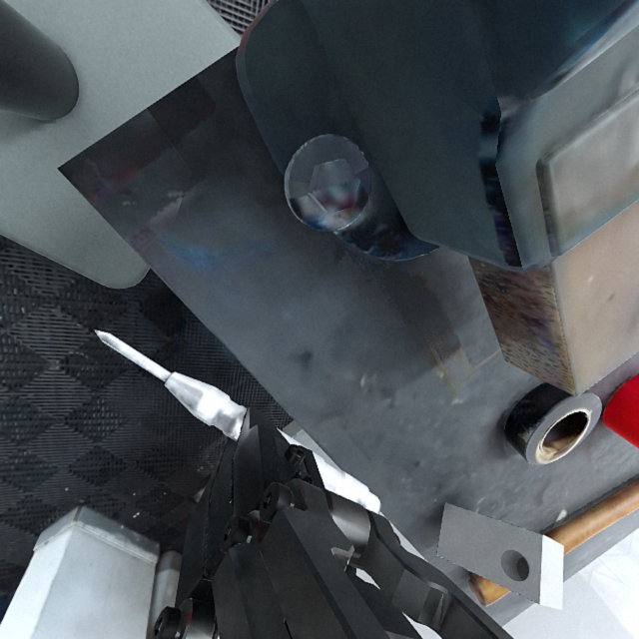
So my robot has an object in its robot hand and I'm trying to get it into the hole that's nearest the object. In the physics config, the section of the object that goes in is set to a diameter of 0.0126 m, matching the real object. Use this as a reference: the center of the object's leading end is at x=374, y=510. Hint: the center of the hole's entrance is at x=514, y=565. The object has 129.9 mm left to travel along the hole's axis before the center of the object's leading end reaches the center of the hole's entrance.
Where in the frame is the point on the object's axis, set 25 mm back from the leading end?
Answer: x=324, y=478
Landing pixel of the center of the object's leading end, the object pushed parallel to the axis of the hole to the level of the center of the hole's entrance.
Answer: x=505, y=560
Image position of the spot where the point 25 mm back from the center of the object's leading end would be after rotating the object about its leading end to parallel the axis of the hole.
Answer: x=333, y=495
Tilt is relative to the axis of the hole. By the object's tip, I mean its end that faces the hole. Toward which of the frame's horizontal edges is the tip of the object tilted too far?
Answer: Toward the bottom edge
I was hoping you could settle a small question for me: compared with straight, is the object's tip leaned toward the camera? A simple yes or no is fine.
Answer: Yes
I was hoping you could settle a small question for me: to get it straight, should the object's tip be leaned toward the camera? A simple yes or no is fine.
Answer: No
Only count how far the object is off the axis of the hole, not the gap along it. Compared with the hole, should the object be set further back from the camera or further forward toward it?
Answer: Further forward
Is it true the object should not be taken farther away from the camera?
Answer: Yes
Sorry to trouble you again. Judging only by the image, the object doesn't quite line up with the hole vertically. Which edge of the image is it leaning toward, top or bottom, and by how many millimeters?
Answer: Top, 1 mm
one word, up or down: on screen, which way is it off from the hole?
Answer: up
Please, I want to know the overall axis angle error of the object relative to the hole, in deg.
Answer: 24
